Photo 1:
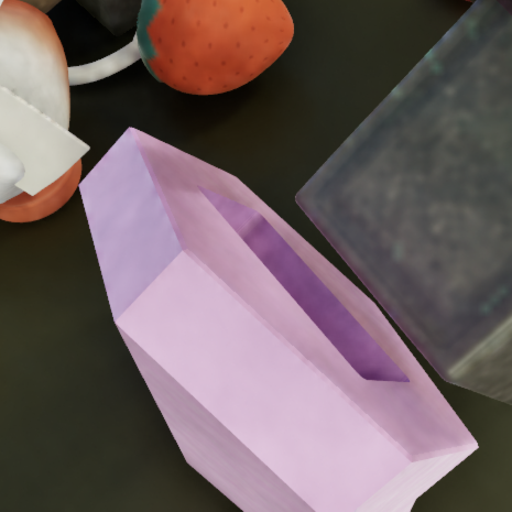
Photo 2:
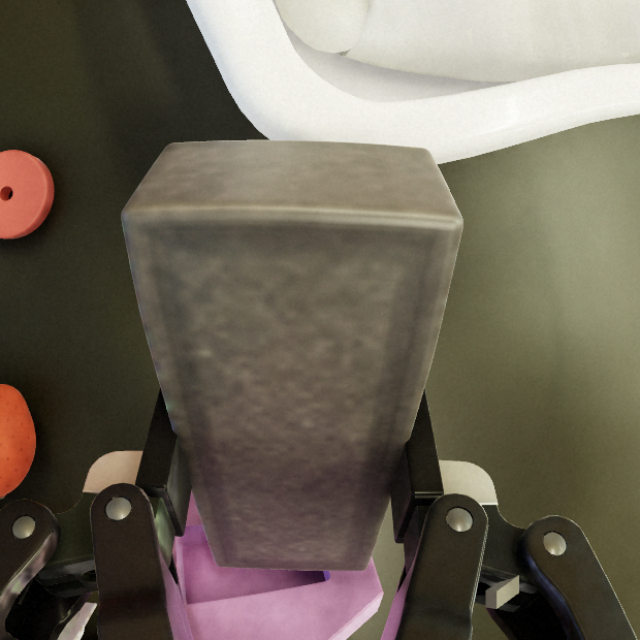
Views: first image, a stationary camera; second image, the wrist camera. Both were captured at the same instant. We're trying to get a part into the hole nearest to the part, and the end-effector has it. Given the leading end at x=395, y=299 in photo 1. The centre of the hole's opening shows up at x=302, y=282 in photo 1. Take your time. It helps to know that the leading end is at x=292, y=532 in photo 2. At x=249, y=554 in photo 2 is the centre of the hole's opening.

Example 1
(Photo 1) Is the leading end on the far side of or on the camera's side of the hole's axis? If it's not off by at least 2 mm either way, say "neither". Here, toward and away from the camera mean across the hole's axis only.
Camera's side
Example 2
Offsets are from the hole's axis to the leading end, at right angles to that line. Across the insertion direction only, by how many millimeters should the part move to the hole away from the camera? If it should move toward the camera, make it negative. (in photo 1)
+5 mm
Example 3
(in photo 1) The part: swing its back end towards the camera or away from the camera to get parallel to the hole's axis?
Away
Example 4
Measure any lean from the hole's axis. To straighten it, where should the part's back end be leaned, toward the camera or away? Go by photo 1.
It should be leaned away from the camera.
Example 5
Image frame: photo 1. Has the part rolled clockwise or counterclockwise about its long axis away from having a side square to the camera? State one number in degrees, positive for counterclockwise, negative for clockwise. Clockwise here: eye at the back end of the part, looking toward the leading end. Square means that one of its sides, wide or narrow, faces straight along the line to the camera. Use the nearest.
-28
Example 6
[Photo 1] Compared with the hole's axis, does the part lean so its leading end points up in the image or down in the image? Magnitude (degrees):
1° down
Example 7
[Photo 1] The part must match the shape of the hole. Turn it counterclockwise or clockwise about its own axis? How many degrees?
13° counterclockwise
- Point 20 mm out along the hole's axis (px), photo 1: x=371, y=215
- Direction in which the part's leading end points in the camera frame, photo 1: [-0.60, 0.73, 0.33]
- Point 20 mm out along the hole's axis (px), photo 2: x=244, y=526
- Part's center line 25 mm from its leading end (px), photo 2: x=292, y=496
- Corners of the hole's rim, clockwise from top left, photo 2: x=173, y=528, x=311, y=506, x=331, y=580, x=180, y=605
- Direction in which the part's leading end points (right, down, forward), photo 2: [-0.02, 0.67, 0.74]
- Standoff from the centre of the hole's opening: 12 mm
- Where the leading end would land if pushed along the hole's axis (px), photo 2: x=293, y=548
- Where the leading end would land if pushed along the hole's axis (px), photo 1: x=351, y=339
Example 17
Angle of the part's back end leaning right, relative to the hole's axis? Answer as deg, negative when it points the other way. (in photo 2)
0
